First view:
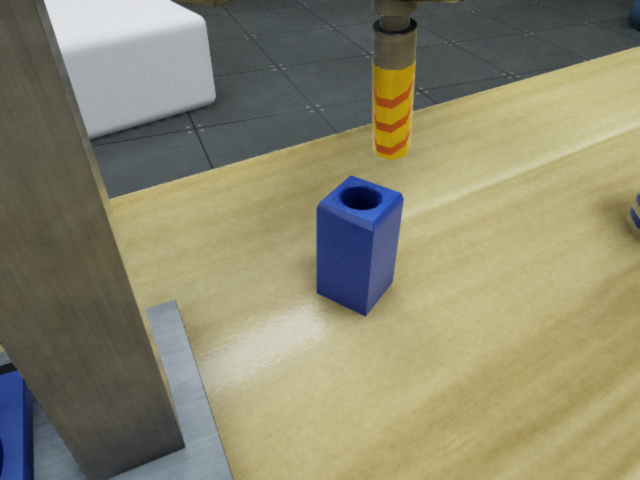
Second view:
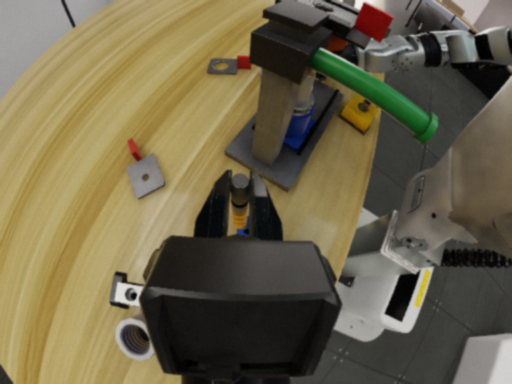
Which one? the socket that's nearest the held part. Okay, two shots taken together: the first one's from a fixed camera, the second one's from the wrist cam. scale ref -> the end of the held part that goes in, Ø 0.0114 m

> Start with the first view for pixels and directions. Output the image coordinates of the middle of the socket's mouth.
(361, 197)
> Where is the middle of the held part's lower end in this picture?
(391, 149)
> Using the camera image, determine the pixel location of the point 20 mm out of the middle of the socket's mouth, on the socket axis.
(364, 148)
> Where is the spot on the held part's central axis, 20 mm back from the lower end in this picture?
(392, 94)
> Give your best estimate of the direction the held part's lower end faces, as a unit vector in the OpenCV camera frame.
[0.08, 0.68, 0.73]
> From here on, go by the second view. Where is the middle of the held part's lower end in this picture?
(239, 222)
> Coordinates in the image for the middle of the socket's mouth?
(249, 227)
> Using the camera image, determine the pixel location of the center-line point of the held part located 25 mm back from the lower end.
(239, 210)
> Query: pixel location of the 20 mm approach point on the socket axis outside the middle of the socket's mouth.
(250, 222)
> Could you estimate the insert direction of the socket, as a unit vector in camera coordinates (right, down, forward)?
[-0.07, 0.35, 0.93]
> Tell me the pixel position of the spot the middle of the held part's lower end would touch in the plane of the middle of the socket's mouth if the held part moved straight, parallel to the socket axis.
(239, 227)
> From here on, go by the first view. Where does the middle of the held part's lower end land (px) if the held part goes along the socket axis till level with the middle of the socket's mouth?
(385, 205)
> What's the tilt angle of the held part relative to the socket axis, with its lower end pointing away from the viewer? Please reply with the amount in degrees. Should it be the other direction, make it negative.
8.1
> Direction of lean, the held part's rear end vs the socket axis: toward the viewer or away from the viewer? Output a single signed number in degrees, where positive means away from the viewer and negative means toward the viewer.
-8.1
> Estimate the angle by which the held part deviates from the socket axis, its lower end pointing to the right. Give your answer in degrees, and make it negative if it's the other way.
3.9
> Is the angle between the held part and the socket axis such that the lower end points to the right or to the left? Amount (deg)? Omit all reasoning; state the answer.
3.9° right
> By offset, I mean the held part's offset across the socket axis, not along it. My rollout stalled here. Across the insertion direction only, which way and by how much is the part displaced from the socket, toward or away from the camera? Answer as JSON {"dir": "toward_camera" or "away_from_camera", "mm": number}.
{"dir": "toward_camera", "mm": 3.8}
